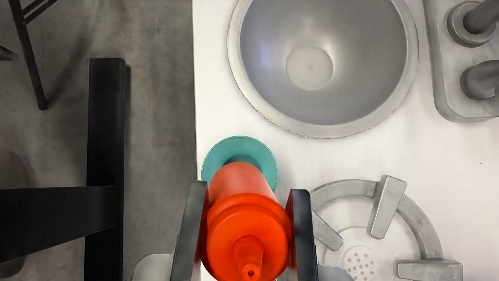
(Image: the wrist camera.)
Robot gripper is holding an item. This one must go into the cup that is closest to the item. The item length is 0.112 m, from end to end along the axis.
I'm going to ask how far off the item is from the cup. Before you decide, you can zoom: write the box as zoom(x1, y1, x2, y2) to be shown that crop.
zoom(140, 61, 360, 281)
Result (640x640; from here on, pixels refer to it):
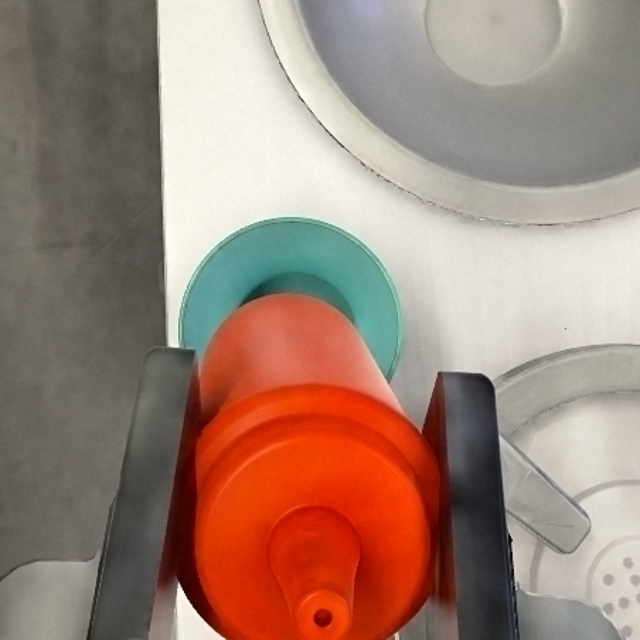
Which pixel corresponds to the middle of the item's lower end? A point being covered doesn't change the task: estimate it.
[286, 376]
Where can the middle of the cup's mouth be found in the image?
[290, 328]
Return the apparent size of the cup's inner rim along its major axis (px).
217
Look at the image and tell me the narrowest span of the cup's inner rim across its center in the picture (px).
212
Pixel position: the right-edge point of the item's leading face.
[370, 375]
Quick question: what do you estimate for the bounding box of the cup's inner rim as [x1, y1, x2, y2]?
[185, 222, 398, 436]
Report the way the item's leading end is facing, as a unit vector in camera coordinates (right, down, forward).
[-0.07, -0.07, 1.00]
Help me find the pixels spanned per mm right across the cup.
4.6
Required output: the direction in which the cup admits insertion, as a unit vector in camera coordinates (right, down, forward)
[-0.01, 0.13, 0.99]
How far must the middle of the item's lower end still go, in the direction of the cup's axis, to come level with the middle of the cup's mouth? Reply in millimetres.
Can't tell exactly from nearly end-on: roughly 5 to 28 mm. A look from the side would settle it.
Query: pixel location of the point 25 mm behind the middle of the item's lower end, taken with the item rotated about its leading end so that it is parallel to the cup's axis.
[283, 379]
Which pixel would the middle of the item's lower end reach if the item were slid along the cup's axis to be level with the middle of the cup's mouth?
[287, 376]
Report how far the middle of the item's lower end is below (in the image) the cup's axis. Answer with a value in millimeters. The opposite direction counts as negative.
10.1
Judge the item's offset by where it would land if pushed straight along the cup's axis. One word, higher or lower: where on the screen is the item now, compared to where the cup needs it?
lower
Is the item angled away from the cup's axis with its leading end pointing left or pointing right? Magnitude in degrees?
3.1 degrees left
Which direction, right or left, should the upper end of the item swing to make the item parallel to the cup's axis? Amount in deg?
3.1 degrees left
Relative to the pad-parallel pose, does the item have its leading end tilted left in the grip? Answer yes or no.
yes
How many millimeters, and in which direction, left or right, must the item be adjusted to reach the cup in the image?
0.7 mm, right
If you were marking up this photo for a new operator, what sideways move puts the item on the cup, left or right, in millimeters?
Right, 0.7 mm
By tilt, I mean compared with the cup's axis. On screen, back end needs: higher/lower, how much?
Higher, 11.3°
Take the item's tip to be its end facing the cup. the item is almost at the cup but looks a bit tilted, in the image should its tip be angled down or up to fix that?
its tip should be angled down.
